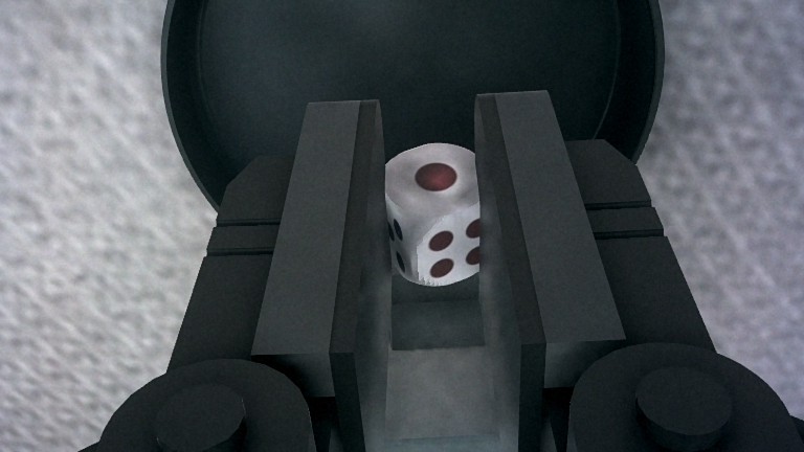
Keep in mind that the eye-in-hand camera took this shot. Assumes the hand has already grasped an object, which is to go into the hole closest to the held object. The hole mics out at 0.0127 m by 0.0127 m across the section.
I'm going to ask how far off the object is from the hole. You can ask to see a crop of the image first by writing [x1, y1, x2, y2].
[240, 42, 650, 452]
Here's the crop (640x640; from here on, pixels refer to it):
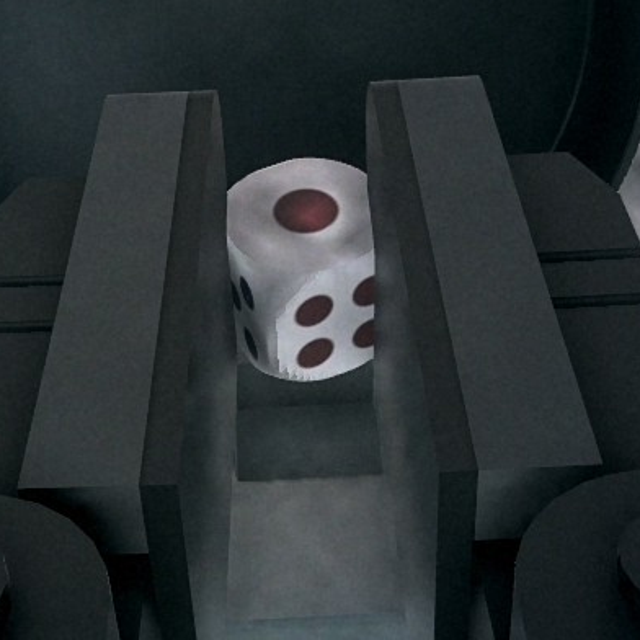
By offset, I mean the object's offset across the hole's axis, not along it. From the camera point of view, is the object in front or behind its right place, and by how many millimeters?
In front, 6.9 mm
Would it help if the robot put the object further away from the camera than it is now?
Yes
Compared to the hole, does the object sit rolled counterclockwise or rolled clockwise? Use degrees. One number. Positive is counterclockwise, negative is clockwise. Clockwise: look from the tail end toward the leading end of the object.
21.4
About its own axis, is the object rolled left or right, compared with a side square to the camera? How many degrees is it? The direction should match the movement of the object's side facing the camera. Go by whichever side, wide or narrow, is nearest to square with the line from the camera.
23.6° right
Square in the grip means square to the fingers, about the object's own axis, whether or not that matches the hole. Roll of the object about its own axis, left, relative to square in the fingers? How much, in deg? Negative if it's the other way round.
-23.0
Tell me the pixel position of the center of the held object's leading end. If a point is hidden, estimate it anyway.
(309, 323)
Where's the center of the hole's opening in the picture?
(307, 416)
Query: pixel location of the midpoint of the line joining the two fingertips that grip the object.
(300, 273)
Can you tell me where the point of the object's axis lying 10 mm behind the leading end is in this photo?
(306, 221)
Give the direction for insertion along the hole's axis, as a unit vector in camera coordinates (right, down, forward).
[0.05, 0.68, 0.73]
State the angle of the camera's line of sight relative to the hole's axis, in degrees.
37.7
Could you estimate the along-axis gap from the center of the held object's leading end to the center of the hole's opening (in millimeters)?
19.7
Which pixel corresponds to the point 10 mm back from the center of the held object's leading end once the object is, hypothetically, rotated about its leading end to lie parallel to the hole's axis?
(306, 223)
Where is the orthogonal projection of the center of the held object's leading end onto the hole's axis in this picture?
(302, 254)
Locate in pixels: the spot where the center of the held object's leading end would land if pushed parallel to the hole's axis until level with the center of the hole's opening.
(314, 483)
